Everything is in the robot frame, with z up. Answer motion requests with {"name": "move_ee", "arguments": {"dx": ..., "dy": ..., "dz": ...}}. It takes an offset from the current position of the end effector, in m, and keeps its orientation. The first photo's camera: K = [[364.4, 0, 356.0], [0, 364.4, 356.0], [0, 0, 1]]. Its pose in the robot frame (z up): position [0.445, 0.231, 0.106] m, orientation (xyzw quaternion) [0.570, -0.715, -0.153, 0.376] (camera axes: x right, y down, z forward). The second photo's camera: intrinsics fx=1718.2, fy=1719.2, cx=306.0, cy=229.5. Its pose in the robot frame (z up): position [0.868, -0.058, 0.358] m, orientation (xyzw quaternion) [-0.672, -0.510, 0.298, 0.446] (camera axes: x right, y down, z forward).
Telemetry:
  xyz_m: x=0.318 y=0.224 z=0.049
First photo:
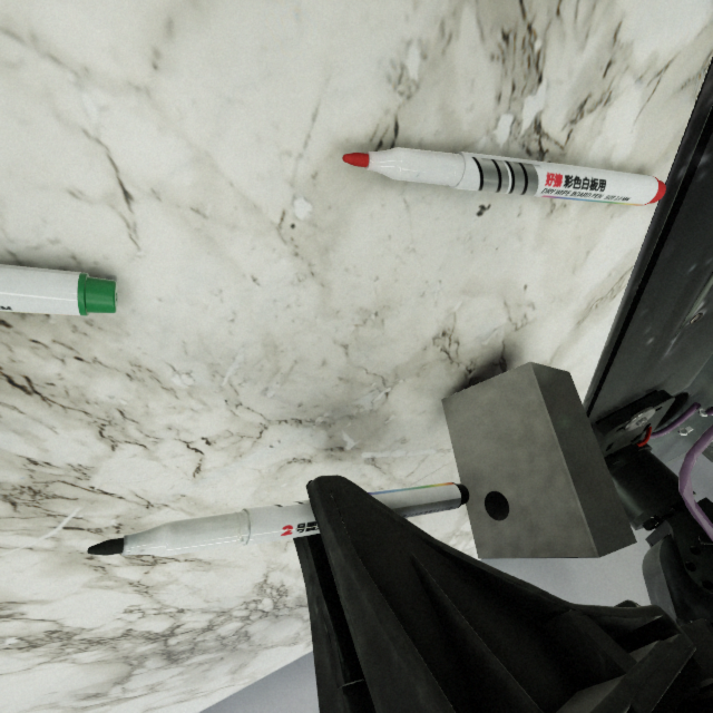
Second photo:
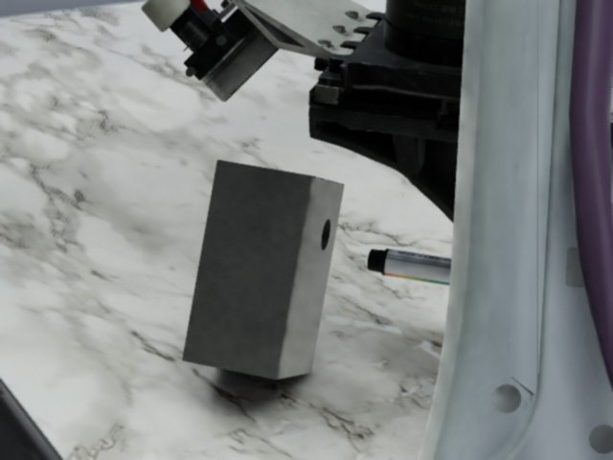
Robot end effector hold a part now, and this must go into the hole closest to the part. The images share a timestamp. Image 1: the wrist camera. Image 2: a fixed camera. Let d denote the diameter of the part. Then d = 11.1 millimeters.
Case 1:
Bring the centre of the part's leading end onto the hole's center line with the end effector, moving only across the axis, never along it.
{"name": "move_ee", "arguments": {"dx": 0.000, "dy": 0.000, "dz": 0.007}}
